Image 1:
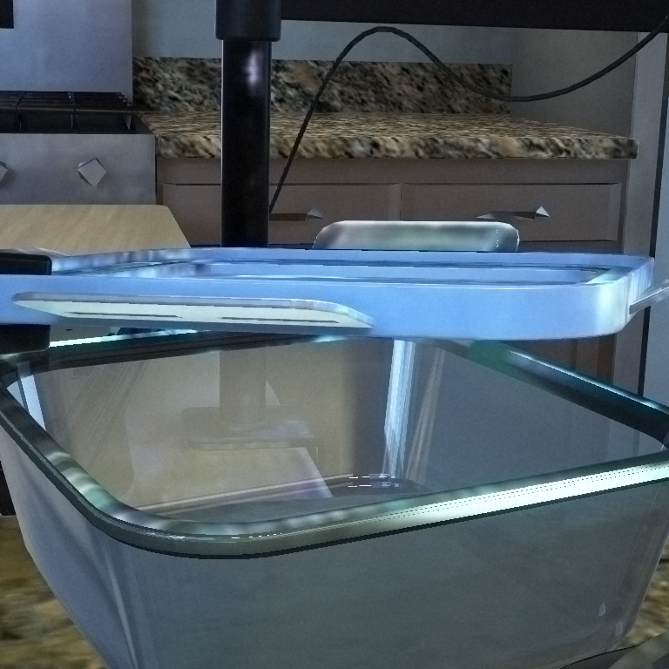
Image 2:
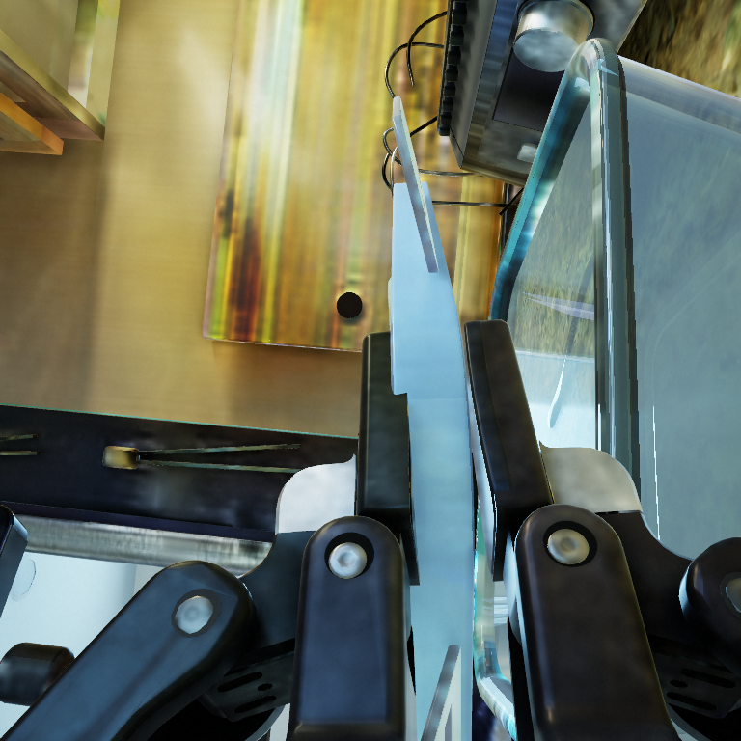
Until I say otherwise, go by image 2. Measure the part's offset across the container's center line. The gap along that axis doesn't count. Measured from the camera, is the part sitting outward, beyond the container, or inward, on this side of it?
Outward
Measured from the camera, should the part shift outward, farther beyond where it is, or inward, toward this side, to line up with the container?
Inward
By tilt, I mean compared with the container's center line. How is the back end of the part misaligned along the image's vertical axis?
Tilted down
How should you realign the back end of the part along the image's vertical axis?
Tilt it up
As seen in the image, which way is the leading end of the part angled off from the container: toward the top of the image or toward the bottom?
top
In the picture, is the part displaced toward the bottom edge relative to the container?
Yes
